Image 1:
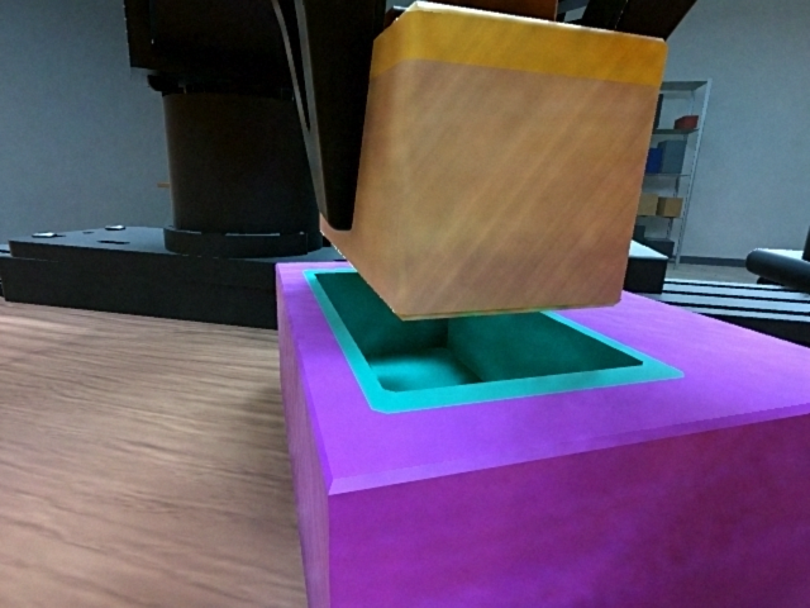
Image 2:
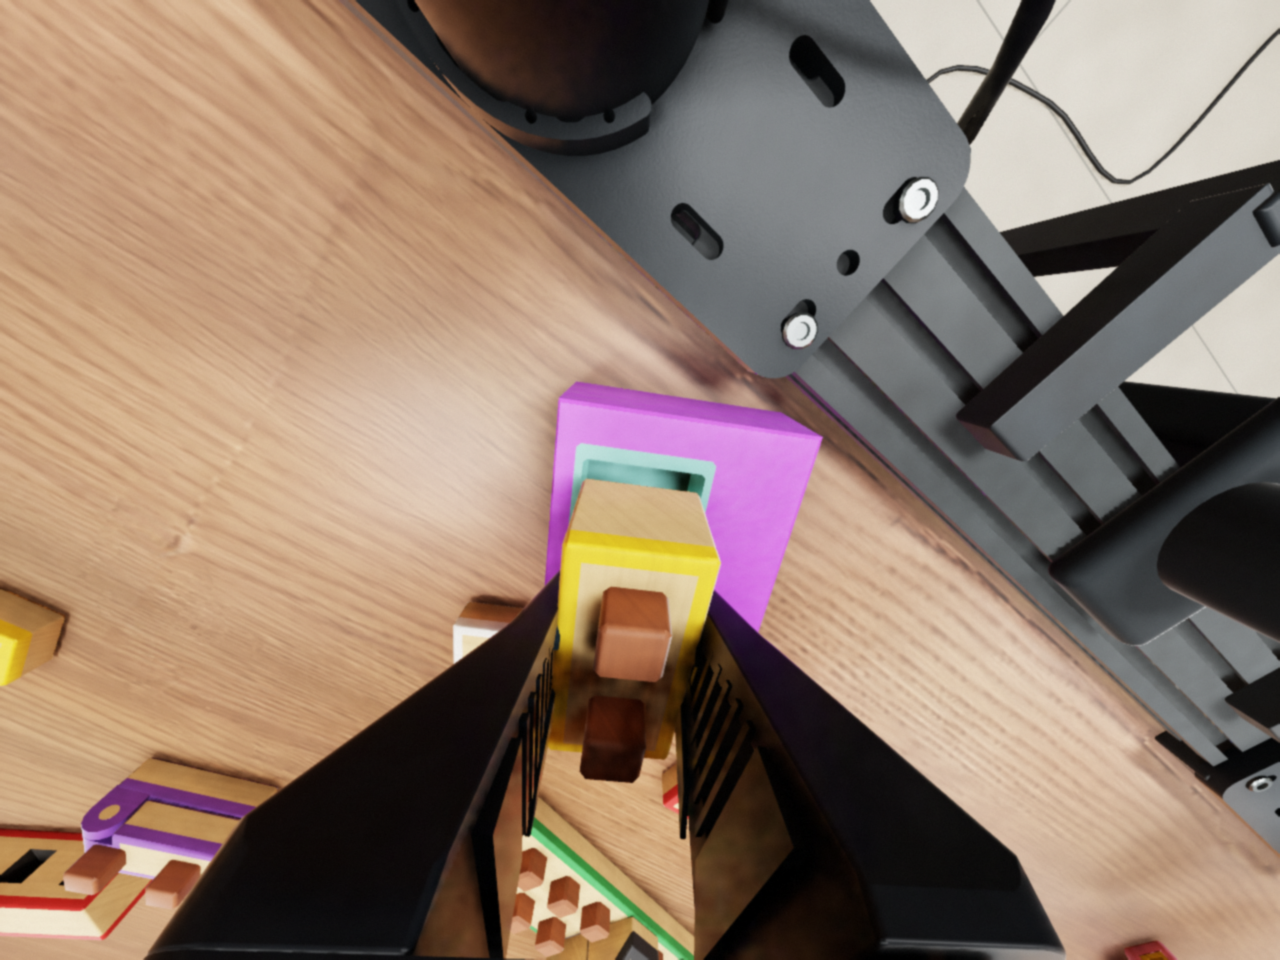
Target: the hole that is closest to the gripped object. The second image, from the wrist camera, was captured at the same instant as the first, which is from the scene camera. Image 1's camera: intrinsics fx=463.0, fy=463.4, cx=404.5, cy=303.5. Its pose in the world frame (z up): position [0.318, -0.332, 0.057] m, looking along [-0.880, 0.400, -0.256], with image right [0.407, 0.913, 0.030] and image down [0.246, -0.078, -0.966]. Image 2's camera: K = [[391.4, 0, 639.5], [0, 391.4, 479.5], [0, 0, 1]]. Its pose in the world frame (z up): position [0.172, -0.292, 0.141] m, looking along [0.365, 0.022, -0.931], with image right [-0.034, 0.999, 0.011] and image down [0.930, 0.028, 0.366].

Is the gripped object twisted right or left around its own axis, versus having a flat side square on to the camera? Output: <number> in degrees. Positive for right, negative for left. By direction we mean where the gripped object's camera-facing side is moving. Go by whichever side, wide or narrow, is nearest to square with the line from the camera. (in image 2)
5
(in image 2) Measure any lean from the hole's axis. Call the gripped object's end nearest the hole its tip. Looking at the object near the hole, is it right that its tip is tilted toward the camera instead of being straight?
Yes
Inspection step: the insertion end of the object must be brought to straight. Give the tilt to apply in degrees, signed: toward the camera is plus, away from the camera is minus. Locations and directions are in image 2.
-2°
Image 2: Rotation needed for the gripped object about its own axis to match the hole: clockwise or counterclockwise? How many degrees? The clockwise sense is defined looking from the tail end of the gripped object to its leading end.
0°
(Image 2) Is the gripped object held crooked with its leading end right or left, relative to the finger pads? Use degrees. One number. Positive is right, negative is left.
1
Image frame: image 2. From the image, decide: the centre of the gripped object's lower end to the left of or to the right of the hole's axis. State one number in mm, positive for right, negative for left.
-0.5
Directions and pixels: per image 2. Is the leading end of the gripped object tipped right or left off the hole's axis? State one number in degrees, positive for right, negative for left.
0
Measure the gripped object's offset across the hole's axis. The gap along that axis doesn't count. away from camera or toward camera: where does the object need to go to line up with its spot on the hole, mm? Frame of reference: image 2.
away from camera, 0.7 mm
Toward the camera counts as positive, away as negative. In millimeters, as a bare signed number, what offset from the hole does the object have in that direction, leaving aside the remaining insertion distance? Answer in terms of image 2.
0.7
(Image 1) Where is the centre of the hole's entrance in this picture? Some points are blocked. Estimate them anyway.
(431, 305)
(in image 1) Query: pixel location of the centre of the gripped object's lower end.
(429, 260)
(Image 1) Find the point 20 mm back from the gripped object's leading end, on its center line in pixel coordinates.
(435, 146)
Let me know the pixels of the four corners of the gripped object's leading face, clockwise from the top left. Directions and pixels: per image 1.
(319, 234), (443, 233), (625, 308), (396, 324)
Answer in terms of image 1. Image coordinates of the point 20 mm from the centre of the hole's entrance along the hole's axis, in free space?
(436, 195)
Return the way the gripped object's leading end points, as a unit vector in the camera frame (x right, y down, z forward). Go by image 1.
[-0.04, 0.95, 0.30]
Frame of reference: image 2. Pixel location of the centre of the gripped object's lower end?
(626, 579)
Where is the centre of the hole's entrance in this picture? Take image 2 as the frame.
(628, 565)
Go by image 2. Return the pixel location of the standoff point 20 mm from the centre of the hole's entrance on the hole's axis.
(627, 607)
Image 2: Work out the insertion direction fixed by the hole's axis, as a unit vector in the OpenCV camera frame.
[-0.01, -0.37, 0.93]
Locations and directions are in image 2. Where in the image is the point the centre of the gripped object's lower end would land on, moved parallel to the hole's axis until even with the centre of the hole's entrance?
(627, 564)
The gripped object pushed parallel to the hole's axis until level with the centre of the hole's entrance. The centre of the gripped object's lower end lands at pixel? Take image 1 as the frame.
(427, 304)
